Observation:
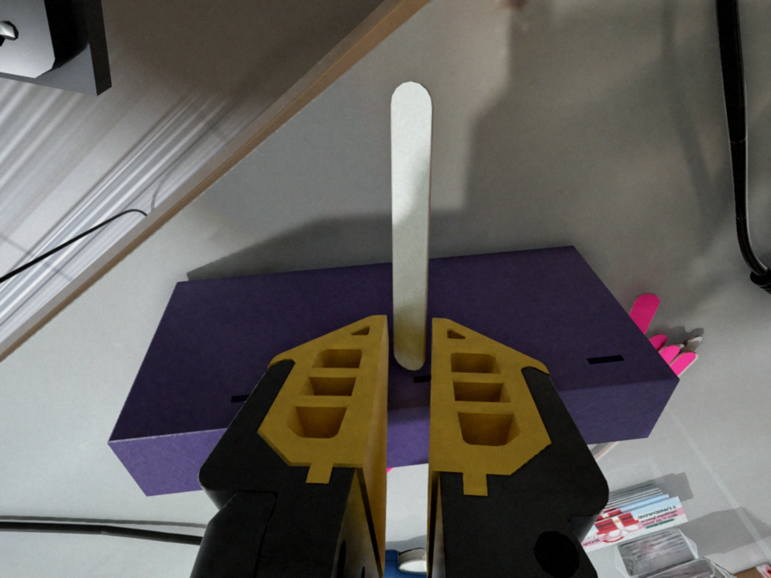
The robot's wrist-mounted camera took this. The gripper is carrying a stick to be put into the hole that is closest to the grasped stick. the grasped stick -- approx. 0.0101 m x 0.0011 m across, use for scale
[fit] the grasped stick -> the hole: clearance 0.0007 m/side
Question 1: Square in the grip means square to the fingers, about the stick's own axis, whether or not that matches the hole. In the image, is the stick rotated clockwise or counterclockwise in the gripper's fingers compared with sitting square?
clockwise

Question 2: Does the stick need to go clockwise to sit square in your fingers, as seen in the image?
No

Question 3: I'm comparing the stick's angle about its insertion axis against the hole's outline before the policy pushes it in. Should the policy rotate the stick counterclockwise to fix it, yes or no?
Yes.

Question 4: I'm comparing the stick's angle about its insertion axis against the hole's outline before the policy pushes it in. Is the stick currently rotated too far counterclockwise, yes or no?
No.

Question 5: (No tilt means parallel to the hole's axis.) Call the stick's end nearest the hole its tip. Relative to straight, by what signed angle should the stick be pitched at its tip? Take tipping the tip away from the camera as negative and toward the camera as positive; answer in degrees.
-8°

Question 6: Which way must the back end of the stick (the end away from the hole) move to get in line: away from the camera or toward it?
Toward it

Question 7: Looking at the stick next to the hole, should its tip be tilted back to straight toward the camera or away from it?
Its tip should be tilted back away from the camera.

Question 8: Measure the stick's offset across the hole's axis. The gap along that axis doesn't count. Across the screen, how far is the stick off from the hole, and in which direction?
7.1 mm to the left

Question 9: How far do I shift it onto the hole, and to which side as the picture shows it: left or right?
7.1 mm to the right
